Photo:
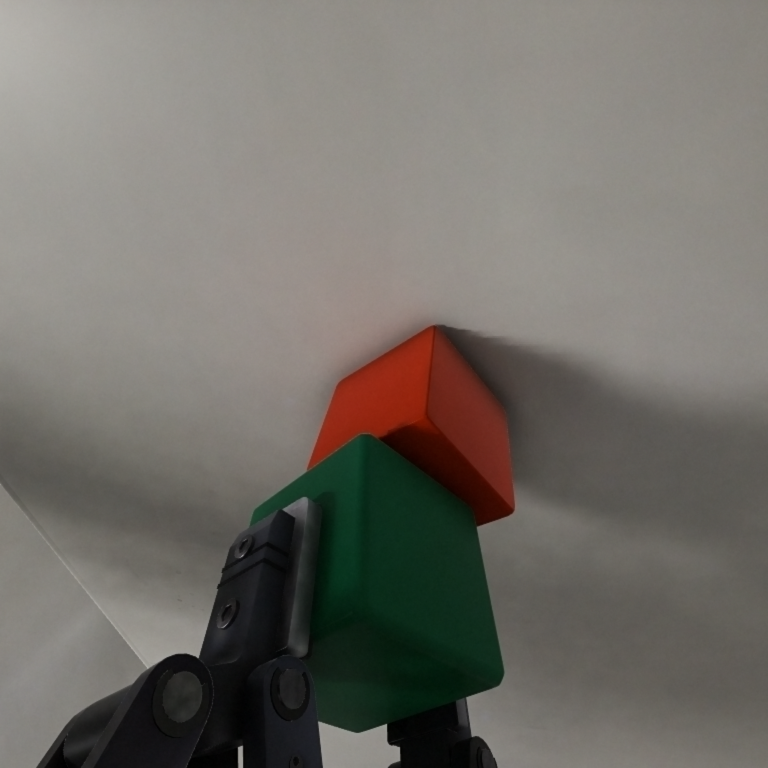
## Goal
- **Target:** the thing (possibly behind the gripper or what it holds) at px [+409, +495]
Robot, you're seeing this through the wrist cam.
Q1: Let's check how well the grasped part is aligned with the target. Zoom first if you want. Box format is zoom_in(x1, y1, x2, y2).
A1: zoom_in(140, 250, 590, 700)
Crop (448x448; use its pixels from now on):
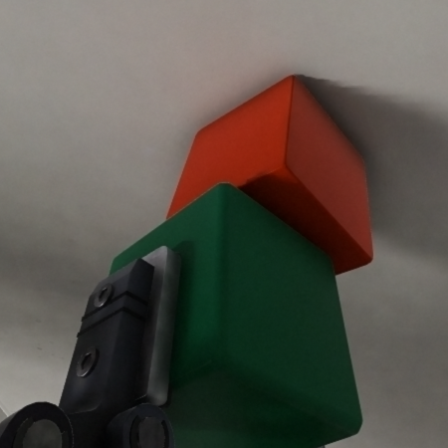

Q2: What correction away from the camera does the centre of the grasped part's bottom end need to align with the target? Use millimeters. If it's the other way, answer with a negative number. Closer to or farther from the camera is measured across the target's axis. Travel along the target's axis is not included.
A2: -3

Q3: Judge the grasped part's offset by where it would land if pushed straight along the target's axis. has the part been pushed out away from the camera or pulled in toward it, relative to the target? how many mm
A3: pushed out away from the camera, 3 mm

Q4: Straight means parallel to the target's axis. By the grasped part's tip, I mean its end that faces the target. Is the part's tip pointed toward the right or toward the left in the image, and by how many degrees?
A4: Toward the left, 8°

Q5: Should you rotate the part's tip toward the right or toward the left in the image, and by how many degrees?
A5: Toward the right, 8°

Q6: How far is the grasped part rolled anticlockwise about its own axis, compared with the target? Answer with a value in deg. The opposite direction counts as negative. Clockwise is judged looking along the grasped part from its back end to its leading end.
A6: 4

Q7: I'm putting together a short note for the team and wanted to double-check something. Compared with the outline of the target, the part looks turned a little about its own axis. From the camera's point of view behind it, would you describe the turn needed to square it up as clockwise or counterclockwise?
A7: Clockwise

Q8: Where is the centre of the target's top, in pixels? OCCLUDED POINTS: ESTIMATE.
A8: (267, 244)

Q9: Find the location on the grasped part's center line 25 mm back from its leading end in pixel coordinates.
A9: (221, 331)

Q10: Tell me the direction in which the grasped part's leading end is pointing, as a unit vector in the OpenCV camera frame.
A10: [-0.02, -0.61, 0.79]

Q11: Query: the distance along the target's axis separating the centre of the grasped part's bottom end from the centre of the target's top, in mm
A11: 5

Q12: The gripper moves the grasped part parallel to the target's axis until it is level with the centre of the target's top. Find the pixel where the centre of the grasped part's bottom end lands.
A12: (225, 243)
